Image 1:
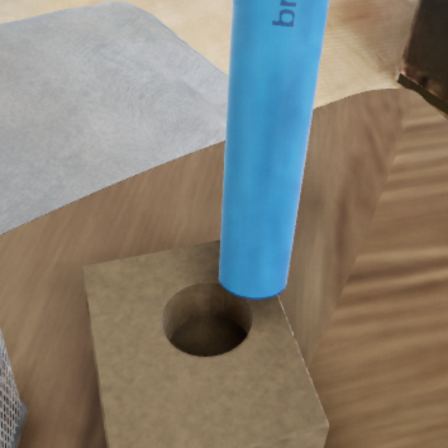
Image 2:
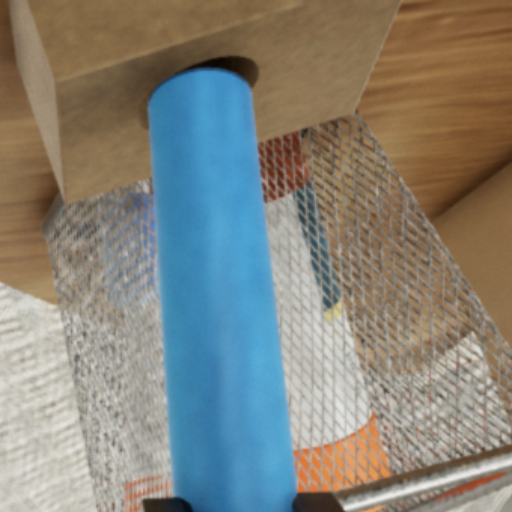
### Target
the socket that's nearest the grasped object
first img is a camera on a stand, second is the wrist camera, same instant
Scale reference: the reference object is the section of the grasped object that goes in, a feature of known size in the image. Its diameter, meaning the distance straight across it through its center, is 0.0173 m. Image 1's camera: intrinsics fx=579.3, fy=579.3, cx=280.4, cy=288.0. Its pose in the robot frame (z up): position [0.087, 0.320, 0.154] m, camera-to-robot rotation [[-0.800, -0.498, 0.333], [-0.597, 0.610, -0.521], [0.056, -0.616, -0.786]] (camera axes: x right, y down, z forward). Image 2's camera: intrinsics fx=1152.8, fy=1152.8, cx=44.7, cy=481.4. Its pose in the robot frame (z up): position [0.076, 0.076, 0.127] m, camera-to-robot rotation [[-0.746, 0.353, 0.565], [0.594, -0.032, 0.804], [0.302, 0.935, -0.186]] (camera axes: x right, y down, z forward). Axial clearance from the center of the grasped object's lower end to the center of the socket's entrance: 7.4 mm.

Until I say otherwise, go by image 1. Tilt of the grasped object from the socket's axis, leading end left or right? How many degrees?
Left, 4.4°
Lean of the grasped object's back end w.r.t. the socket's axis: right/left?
Right
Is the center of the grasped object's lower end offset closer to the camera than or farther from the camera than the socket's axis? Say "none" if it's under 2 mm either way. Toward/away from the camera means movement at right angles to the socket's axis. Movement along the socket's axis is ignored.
Farther
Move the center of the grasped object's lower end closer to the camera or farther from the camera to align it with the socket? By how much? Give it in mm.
Closer, 6.2 mm
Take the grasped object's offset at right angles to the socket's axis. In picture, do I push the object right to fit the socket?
No
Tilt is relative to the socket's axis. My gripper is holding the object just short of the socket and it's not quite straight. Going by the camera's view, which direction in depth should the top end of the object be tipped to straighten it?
Toward the camera
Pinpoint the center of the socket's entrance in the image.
[207, 318]
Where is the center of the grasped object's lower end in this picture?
[252, 279]
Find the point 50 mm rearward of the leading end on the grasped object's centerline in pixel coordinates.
[273, 76]
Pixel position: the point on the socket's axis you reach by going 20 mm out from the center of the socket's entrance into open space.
[203, 267]
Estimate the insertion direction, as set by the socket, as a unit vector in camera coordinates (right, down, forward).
[-0.06, 0.62, 0.79]
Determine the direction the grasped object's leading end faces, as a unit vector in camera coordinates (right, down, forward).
[-0.11, 0.82, 0.57]
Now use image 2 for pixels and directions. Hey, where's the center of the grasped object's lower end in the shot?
[199, 101]
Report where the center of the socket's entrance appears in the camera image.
[197, 95]
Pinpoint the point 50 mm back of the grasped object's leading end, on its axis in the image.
[224, 378]
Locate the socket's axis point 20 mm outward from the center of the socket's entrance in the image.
[235, 195]
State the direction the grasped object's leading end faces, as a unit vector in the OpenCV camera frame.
[-0.03, -0.95, 0.32]
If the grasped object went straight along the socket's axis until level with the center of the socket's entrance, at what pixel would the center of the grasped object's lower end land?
[185, 62]
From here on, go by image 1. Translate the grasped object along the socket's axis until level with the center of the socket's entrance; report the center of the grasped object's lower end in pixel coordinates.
[252, 297]
